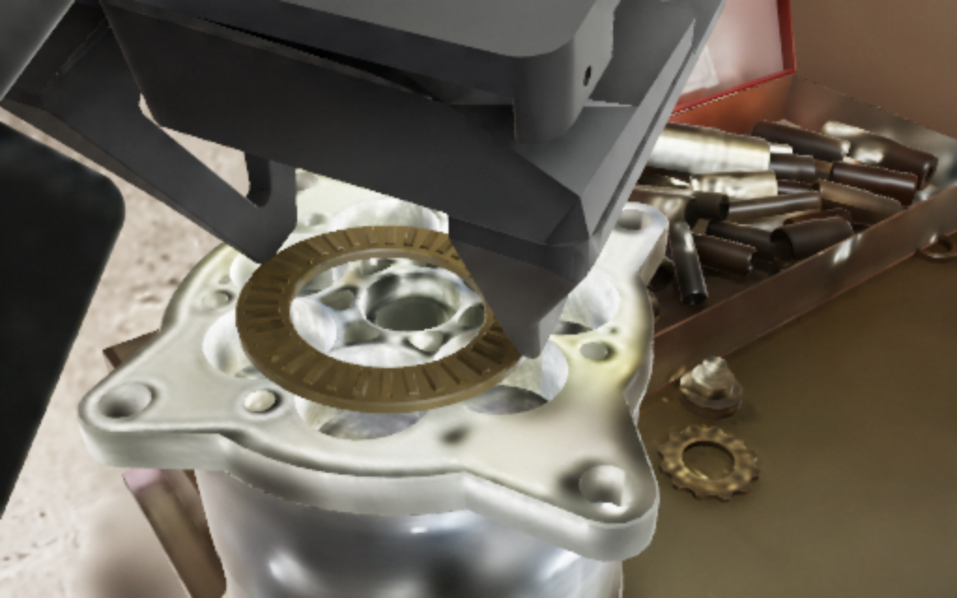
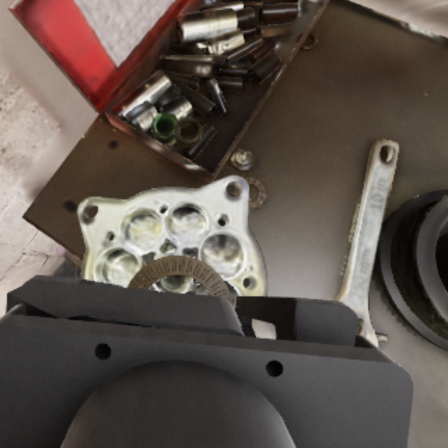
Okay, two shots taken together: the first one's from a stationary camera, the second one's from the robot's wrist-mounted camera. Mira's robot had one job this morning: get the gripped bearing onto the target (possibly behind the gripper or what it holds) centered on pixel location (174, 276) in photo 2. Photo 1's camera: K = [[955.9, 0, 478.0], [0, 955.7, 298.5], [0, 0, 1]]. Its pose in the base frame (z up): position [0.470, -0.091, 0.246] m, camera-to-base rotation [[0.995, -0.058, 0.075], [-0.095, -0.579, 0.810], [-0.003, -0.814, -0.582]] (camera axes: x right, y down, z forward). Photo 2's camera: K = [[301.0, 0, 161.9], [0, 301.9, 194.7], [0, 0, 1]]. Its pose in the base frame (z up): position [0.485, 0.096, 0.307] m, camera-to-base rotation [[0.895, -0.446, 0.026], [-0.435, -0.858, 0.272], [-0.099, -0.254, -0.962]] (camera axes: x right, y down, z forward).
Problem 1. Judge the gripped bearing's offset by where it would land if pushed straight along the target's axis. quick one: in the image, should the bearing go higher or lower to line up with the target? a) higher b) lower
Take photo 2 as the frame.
a

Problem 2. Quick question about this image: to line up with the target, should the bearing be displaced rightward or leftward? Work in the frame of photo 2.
It should be displaced leftward.

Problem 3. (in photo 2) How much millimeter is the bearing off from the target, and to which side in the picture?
2 mm to the right

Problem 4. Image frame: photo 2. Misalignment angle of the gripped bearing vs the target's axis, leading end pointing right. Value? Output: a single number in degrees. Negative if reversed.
-4

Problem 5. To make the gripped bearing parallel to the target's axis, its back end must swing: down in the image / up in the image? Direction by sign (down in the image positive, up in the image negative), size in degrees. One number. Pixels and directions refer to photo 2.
1

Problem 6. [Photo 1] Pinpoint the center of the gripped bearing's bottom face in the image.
[388, 311]

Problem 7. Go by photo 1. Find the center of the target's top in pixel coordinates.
[418, 301]

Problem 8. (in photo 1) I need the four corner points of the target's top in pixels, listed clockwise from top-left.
[279, 163], [686, 207], [651, 532], [50, 428]

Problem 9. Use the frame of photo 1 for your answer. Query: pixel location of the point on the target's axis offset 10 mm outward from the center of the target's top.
[417, 267]

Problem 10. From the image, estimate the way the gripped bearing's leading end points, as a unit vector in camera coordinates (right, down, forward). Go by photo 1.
[-0.06, 0.81, 0.59]

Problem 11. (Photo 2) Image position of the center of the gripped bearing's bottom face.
[177, 313]

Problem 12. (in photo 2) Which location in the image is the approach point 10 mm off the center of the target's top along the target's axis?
[173, 276]

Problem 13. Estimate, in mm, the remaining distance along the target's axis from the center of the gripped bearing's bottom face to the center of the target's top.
12 mm

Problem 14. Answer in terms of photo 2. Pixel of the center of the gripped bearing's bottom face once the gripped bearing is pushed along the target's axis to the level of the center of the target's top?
[178, 311]

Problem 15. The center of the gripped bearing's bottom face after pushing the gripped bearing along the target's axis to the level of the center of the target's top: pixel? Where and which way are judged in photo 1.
[391, 352]
